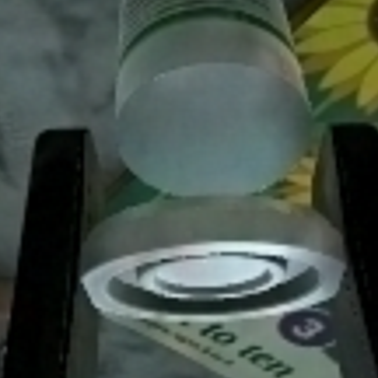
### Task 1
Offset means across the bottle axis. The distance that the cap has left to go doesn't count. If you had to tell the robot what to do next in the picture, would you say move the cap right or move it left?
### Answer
I'd say move it right.

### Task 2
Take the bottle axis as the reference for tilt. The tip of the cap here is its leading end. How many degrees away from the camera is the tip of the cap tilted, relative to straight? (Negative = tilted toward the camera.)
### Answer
-16°

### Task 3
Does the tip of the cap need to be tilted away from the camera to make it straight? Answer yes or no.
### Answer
yes

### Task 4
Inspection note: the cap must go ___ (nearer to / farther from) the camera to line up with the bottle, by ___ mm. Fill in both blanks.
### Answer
Nearer to, 2 mm
